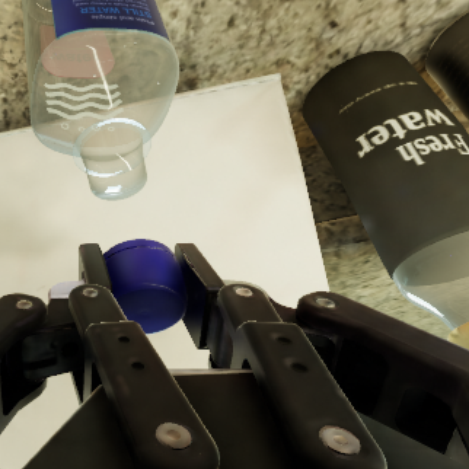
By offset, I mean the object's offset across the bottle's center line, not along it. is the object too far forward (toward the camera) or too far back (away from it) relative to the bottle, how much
too far back, 3.7 mm
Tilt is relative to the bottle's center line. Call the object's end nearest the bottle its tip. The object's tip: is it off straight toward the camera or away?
Away, by 12°.
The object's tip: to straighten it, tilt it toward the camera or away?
Toward, by 12°.
